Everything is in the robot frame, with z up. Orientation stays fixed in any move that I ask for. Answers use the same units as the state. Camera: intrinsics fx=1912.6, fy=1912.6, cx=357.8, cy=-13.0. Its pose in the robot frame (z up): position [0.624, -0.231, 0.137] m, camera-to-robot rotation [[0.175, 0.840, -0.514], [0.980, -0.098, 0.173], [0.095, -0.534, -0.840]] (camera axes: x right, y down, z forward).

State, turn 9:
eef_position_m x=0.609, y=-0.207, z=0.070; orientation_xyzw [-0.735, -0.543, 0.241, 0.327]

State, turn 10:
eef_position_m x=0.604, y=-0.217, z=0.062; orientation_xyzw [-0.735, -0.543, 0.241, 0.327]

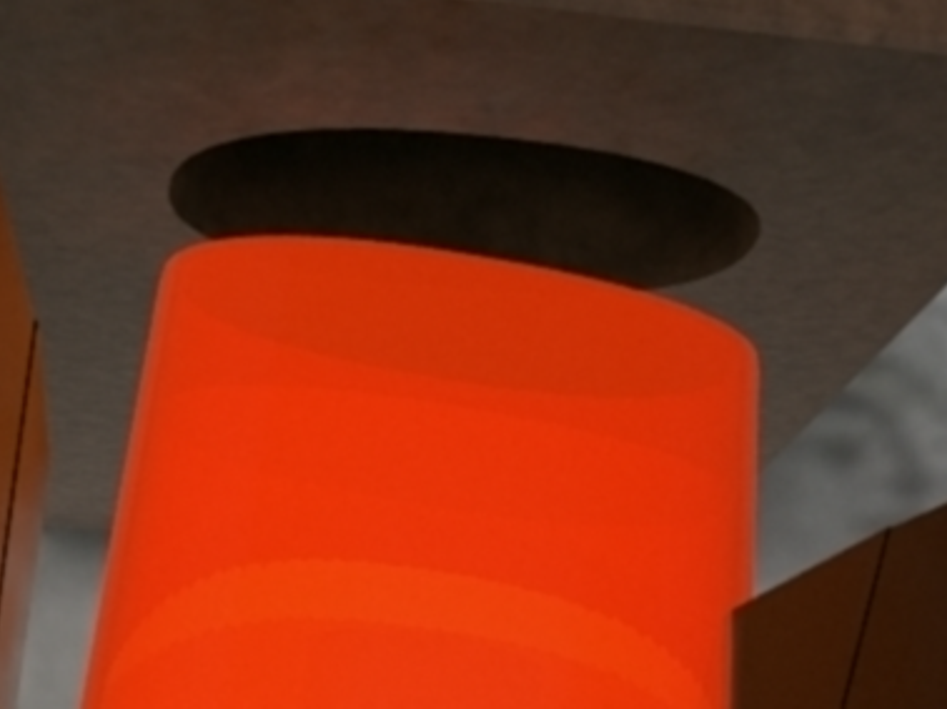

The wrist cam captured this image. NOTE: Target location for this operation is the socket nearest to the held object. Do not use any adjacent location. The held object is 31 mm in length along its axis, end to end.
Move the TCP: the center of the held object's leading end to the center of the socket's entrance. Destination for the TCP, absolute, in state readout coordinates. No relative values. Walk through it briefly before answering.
Now at x=0.604, y=-0.217, z=0.062
Move by x=-0.006, y=0.002, z=-0.003
x: 0.604 - 0.006 = 0.598
y: -0.217 + 0.002 = -0.215
z: 0.062 - 0.003 = 0.059
Final answer: x=0.598, y=-0.215, z=0.059
